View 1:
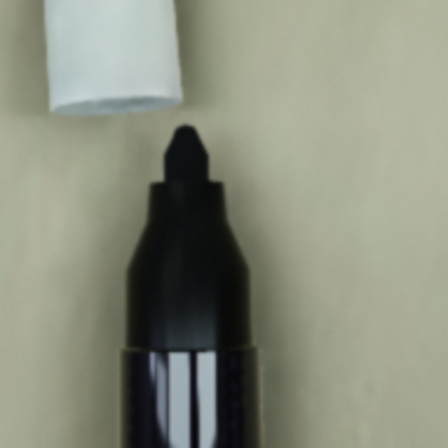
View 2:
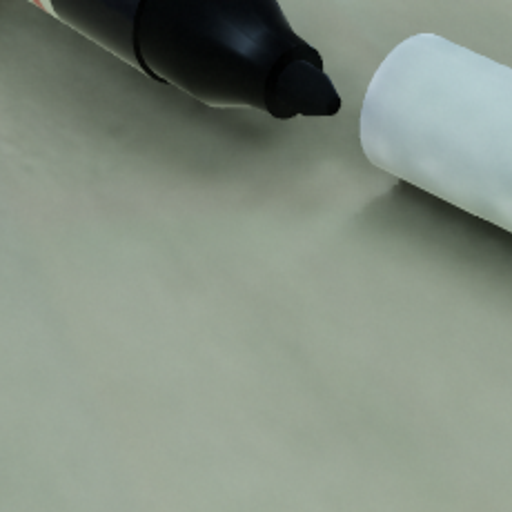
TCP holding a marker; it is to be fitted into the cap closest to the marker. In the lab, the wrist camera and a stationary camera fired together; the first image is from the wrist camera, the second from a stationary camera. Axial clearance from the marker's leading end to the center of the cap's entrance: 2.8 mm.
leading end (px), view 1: (185, 124)
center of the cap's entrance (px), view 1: (116, 106)
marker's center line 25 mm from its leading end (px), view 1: (189, 364)
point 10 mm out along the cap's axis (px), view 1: (122, 197)
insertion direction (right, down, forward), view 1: [-0.08, -0.98, 0.16]
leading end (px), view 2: (336, 107)
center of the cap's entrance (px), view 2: (408, 102)
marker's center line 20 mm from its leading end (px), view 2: (208, 31)
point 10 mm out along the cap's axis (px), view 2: (337, 68)
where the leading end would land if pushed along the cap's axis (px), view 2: (357, 117)
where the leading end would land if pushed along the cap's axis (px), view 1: (183, 98)
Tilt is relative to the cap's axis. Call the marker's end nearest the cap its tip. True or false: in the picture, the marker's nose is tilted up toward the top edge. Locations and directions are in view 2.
False
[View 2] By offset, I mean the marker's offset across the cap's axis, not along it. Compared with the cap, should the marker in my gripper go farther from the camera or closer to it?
It should go farther from the camera.
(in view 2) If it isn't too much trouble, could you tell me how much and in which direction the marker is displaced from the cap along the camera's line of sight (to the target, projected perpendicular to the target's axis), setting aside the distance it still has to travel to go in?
6.8 mm toward the camera
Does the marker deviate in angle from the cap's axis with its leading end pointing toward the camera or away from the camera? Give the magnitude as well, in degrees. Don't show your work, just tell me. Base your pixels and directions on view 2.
toward, 1 degree
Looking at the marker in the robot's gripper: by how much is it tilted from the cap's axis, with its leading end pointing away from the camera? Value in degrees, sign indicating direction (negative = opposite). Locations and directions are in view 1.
1
